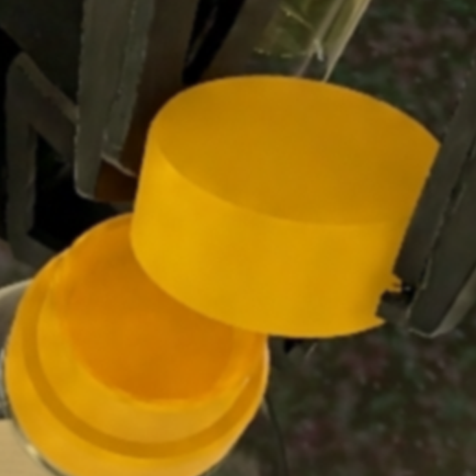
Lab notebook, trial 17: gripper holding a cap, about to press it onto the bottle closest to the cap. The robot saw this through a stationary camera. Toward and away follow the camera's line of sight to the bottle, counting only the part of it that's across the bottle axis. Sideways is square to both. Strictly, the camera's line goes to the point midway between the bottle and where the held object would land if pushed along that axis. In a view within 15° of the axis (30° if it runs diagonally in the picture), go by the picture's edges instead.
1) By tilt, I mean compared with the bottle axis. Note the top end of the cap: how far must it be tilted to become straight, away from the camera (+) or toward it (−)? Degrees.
-24°

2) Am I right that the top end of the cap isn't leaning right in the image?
Yes

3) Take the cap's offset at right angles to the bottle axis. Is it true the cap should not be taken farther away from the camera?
Yes

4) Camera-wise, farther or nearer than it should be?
Farther

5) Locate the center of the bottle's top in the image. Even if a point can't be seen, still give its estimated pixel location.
(160, 306)

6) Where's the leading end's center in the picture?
(271, 249)

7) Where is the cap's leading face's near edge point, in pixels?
(216, 322)

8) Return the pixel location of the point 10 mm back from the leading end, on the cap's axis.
(293, 165)

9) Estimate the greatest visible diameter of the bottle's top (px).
225 px

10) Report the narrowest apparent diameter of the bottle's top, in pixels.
198 px

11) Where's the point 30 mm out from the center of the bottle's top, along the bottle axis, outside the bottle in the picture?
(229, 164)

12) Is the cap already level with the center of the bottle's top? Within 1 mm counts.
No

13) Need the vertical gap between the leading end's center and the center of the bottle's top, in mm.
12 mm

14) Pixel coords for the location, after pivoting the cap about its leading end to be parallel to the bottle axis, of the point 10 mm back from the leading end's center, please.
(301, 201)

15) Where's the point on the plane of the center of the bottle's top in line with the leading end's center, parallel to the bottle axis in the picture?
(239, 300)
